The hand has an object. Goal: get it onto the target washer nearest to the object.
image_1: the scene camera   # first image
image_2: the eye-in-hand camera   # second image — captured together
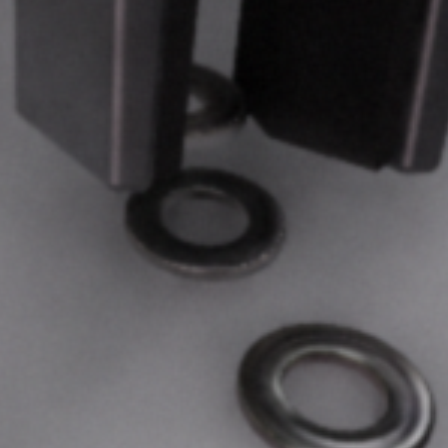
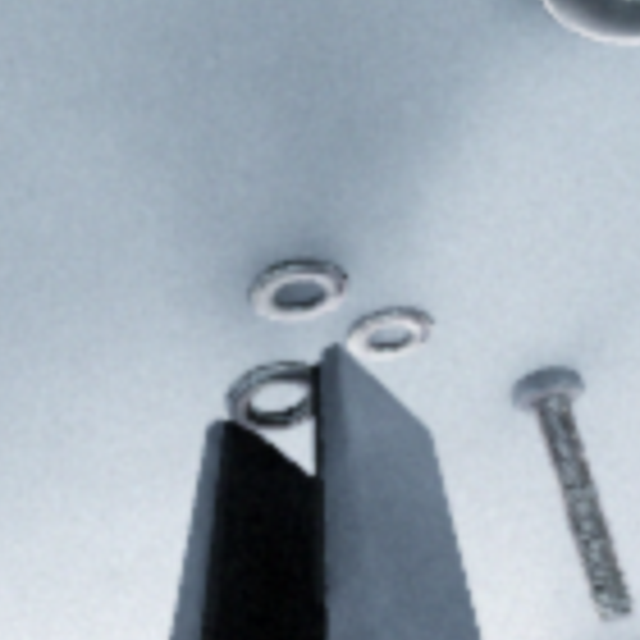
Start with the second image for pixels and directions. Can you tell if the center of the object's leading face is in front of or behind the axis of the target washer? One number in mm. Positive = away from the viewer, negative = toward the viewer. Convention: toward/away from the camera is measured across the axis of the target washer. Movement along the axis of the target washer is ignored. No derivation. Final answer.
4

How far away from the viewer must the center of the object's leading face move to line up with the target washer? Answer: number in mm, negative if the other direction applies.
-4

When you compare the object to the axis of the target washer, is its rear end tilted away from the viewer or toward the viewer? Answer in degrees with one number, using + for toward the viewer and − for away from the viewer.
10

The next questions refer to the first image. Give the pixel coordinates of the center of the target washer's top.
(204, 215)

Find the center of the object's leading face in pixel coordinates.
(157, 105)

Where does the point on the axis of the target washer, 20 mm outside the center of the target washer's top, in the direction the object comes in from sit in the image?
(226, 87)

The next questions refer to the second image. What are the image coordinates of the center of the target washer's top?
(299, 295)

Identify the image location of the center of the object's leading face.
(277, 393)

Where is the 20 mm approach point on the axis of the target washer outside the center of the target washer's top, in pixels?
(313, 387)

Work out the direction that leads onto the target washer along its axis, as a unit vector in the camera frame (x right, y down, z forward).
[-0.14, -0.85, 0.51]

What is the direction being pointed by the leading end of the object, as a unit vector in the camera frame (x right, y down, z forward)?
[-0.18, -0.74, 0.65]

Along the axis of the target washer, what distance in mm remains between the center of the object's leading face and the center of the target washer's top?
18 mm

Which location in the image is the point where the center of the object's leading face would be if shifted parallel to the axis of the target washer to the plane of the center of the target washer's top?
(266, 310)

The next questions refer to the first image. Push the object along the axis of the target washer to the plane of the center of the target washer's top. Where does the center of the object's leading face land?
(142, 222)
